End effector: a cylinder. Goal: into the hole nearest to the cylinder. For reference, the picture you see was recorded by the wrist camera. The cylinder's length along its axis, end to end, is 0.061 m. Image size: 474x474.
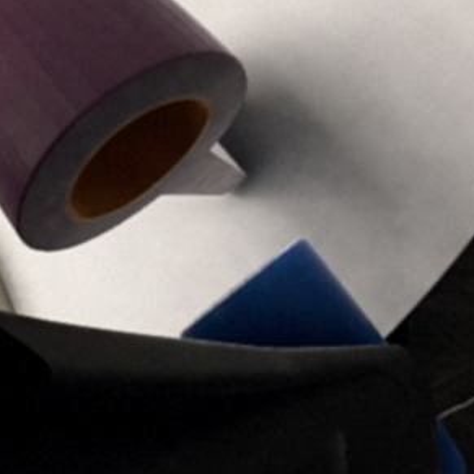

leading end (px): (238, 284)
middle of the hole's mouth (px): (140, 163)
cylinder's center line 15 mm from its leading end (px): (288, 346)
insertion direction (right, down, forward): [-0.63, -0.77, -0.08]
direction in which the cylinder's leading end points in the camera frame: [-0.63, -0.77, -0.09]
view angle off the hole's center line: 68 deg
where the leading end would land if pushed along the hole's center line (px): (143, 168)
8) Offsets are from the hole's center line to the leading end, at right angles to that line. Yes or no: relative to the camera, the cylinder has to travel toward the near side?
Yes
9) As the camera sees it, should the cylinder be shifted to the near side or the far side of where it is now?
the near side
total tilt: 1 deg
